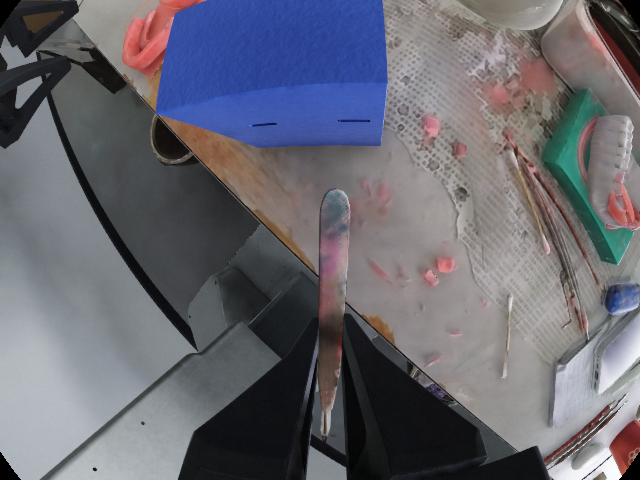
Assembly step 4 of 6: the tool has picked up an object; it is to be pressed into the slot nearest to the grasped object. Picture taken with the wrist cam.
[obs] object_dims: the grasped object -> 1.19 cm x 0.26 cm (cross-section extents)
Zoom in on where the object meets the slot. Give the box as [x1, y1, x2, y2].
[200, 50, 480, 330]
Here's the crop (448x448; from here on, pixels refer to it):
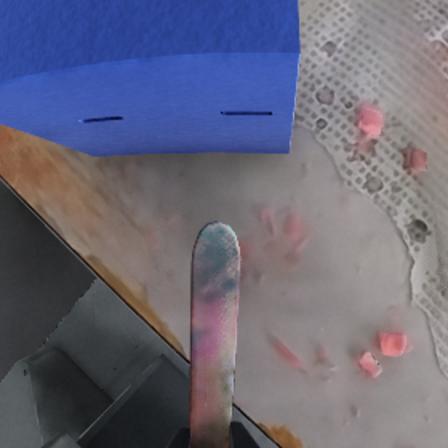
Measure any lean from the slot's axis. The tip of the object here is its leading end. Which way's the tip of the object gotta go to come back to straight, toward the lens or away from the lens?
Toward
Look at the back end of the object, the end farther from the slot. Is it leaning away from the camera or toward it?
Toward it
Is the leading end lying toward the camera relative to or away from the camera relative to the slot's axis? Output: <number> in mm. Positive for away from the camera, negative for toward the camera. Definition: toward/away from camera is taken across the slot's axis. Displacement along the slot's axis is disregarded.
-1.7
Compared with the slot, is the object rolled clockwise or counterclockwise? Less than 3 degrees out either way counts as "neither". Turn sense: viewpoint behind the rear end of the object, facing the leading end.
clockwise
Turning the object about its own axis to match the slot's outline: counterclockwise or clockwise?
counterclockwise
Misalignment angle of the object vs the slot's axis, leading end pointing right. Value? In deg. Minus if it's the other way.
0
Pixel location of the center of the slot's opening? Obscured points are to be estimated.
(246, 113)
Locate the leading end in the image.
(217, 220)
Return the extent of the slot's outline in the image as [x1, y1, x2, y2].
[220, 111, 272, 115]
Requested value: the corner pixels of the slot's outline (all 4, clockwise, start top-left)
(220, 111), (272, 111), (272, 115), (222, 115)
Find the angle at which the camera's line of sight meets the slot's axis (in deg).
74 degrees
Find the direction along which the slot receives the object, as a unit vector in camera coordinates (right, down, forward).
[0.02, -0.98, -0.17]
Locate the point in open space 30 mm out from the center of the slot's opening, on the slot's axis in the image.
(244, 232)
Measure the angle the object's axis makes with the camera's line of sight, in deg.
87 degrees
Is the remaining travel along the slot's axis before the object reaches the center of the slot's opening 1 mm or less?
no
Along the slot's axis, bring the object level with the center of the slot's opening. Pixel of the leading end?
(219, 110)
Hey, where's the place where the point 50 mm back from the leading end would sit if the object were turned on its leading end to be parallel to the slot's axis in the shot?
(210, 414)
